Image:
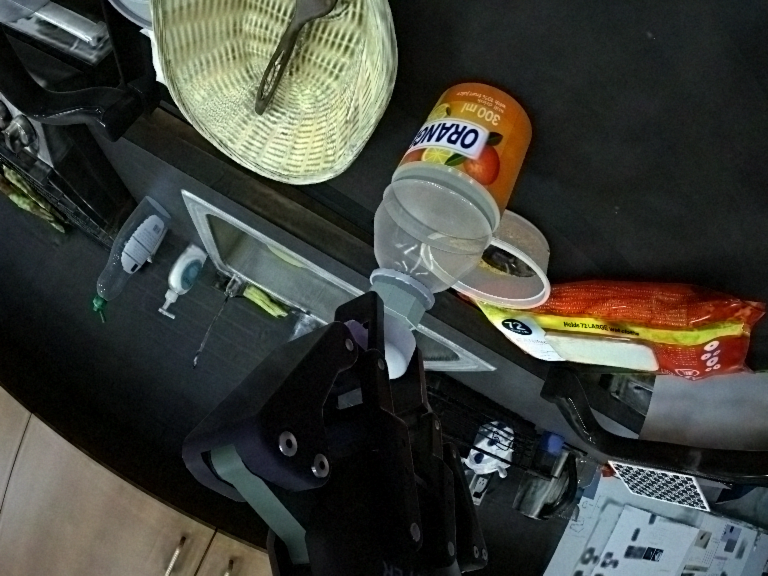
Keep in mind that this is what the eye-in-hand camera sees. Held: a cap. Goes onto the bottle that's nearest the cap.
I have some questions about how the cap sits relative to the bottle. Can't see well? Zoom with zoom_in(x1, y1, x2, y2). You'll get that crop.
zoom_in(340, 270, 450, 380)
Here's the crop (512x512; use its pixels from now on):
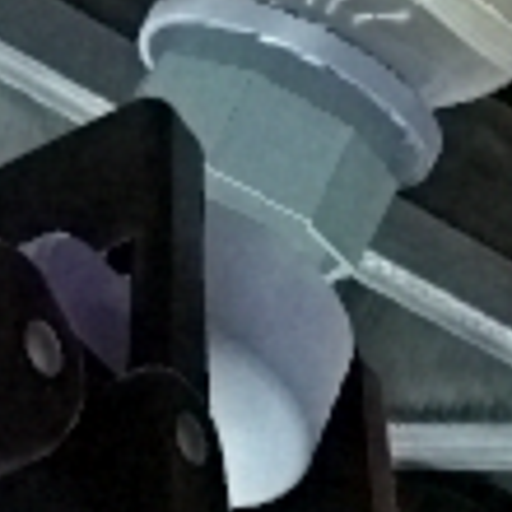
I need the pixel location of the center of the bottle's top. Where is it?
x=224, y=218
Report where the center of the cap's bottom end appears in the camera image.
x=188, y=300
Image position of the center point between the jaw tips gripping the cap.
x=190, y=273
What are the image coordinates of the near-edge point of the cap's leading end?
x=234, y=206
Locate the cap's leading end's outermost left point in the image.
x=33, y=226
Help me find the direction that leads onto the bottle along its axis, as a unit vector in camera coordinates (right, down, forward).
[0.43, -0.85, 0.30]
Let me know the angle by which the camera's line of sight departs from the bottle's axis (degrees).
76 degrees
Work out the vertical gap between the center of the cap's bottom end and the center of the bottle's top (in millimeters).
9 mm
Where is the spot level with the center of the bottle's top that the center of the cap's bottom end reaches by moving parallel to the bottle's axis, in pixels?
x=228, y=220
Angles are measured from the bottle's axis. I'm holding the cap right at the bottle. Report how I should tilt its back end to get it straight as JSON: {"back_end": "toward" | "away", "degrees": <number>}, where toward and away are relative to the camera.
{"back_end": "away", "degrees": 23}
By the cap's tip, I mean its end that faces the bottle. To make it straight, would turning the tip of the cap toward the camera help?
Yes
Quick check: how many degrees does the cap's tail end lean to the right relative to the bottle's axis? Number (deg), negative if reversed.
+1
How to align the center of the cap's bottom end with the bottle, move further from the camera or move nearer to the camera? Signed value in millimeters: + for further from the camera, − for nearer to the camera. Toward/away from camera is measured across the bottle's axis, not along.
0
